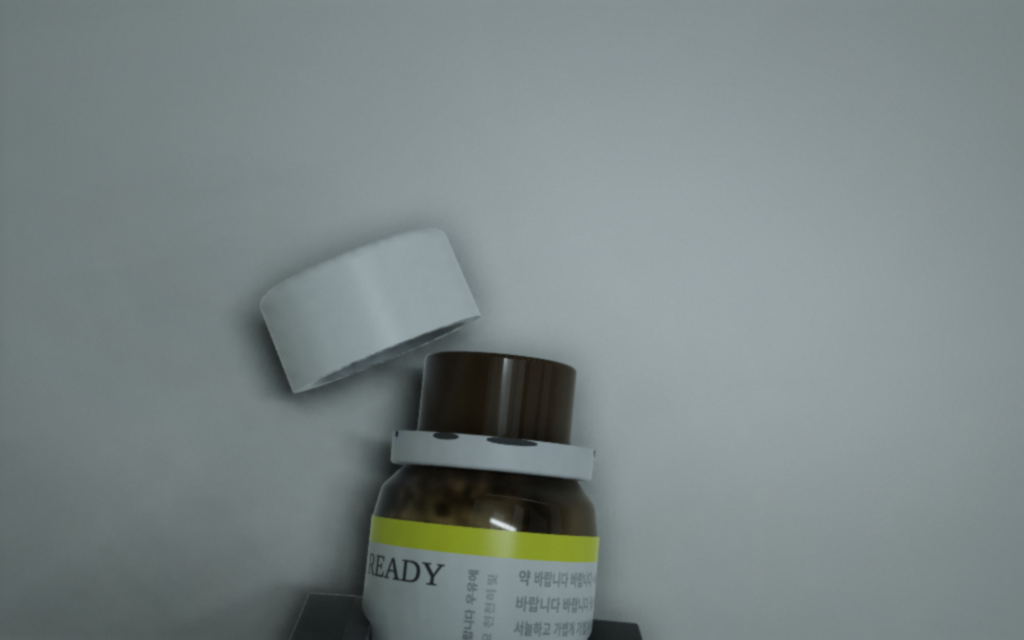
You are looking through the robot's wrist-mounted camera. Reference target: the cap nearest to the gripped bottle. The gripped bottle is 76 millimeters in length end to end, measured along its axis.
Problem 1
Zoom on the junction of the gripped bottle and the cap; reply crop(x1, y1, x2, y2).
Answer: crop(260, 70, 830, 640)
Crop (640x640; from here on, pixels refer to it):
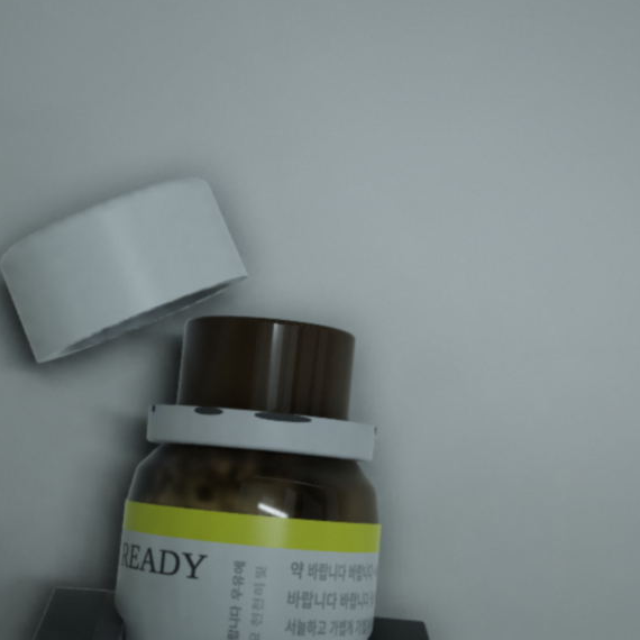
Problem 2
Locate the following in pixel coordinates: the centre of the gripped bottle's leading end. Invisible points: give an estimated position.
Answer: [270, 327]
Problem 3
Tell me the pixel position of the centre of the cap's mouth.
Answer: [143, 319]
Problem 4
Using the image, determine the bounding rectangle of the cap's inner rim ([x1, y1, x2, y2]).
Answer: [55, 283, 230, 355]
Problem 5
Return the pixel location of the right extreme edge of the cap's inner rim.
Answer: [230, 283]
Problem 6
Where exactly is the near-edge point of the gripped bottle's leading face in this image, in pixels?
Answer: [274, 318]
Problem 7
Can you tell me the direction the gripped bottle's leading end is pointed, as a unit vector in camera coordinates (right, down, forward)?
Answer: [0.09, -0.98, 0.15]
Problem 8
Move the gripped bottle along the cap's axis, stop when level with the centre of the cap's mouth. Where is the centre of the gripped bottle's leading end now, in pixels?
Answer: [249, 276]
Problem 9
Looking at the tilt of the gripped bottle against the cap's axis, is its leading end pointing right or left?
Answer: right
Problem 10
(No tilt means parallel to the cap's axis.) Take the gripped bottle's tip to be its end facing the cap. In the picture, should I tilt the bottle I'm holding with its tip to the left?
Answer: Yes
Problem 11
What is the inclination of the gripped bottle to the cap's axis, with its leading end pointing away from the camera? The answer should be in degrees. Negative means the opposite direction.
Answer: 5
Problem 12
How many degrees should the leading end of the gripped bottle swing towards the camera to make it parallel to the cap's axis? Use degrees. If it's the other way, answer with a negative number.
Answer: 5
